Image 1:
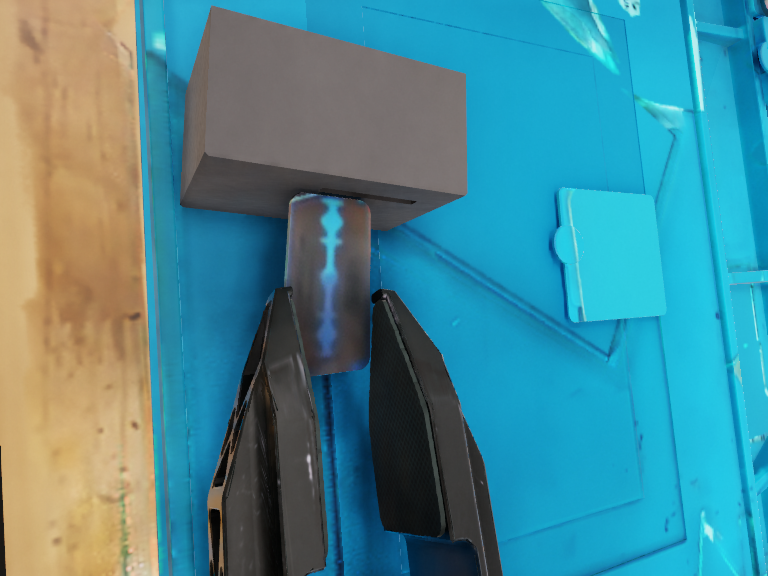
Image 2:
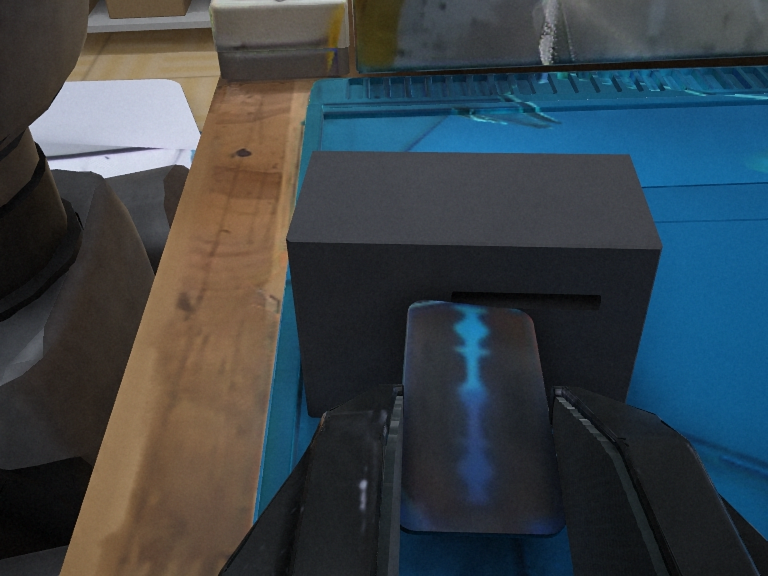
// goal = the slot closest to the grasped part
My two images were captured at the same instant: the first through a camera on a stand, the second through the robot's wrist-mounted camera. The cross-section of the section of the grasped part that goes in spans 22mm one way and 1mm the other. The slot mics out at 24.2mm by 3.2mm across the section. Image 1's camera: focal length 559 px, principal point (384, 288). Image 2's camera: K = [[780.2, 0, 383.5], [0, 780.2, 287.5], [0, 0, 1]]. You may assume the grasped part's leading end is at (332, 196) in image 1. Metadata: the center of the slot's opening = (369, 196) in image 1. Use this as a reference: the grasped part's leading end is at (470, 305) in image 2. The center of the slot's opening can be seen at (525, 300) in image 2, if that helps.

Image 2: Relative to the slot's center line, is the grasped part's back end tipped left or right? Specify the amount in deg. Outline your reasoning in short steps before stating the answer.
Leading end at (470, 305)
30 mm back along its center line: (475, 463)
If it were straight, that would be at (473, 447)
The difference has a component of 0.1 px right
At about 7.44 px/mm, that's 0.1 / 7.44 = 0.0 mm
Its back end leans asin(0.0 / 30) = 0° that way
Answer: 0 degrees

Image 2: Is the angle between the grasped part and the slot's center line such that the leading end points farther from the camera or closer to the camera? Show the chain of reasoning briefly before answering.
Leading end at (470, 305)
30 mm back along its center line: (475, 463)
If it were straight, that would be at (473, 447)
The difference has a component of 17.4 px farther from the camera
At about 4.88 px/mm, that's 17.4 / 4.88 = 3.6 mm
Its back end leans asin(3.6 / 30) = 7° that way, so its leading end points closer to the camera
Answer: closer

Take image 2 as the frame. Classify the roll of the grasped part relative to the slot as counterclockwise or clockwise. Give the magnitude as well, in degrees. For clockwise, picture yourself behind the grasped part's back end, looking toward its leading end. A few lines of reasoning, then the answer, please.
Across its leading end, its midline runs from (411, 298) to (529, 311)
Matched to the slot, that would run from (411, 304) to (530, 306)
So it's rolled about 8° clockwise
Answer: clockwise, 8 degrees

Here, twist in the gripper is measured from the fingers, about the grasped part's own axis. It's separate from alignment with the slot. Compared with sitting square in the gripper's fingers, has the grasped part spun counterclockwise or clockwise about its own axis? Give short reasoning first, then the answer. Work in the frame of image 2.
Across its leading end, its midline runs from (411, 298) to (529, 311)
Square in the fingers, that would run from (411, 303) to (530, 306)
So it's rolled about 7° clockwise
Answer: clockwise
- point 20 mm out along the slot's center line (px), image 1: (368, 281)
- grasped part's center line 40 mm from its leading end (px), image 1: (324, 372)
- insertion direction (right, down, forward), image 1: [0.01, -0.99, 0.12]
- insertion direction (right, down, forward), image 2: [0.07, -0.62, 0.78]
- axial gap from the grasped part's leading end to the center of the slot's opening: 1.0 mm
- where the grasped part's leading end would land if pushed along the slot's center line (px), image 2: (470, 301)
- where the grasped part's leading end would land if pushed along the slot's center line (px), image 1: (332, 191)

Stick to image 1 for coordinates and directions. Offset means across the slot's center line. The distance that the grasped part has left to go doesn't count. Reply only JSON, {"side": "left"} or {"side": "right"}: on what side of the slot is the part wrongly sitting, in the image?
{"side": "left"}
